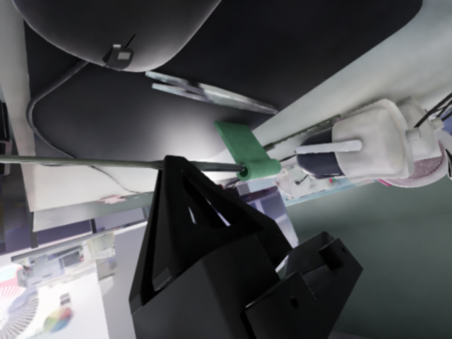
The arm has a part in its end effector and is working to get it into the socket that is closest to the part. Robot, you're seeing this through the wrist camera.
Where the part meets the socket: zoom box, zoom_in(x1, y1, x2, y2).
zoom_in(200, 120, 300, 220)
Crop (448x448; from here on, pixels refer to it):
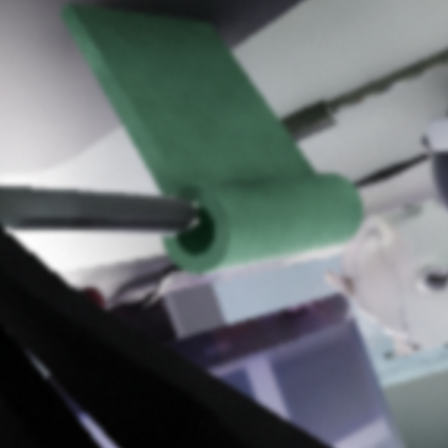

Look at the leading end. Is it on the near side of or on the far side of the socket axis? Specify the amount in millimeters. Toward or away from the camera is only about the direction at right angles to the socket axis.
0.5 mm to the near side

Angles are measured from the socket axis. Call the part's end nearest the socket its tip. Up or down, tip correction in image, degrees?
Up 6°

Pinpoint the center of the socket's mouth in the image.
(194, 229)

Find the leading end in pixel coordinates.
(188, 216)

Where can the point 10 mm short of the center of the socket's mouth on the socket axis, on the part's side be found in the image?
(164, 234)

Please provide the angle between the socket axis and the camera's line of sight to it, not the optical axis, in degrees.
39

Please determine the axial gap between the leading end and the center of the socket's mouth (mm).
1.9

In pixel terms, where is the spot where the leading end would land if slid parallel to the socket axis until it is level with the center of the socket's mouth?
(194, 215)
